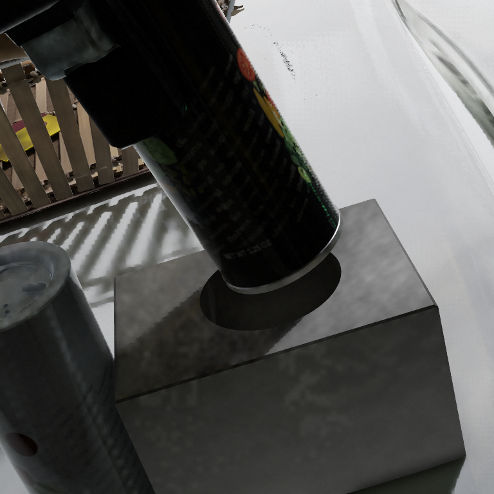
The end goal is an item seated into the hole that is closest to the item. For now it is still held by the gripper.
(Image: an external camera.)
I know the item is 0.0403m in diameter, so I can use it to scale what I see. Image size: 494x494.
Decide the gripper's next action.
Swing the item's top 14.1° right, pivoting on its leading end. Move the item 7.0 mm left and 7.3 mm closer to the camera. Then guide it straight in.
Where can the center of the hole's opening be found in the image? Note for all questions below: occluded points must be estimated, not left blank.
(269, 283)
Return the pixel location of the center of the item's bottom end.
(283, 248)
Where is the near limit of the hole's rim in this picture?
(281, 325)
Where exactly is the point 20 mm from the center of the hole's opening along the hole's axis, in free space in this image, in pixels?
(252, 227)
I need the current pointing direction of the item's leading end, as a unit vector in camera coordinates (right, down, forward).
[0.49, 0.74, 0.46]
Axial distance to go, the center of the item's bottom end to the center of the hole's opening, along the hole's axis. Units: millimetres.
6.1 mm
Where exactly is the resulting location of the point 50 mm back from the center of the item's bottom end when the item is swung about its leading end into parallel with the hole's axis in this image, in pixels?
(239, 97)
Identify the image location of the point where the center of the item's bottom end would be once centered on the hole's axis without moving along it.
(264, 267)
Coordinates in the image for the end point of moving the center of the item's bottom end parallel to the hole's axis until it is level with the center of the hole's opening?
(288, 264)
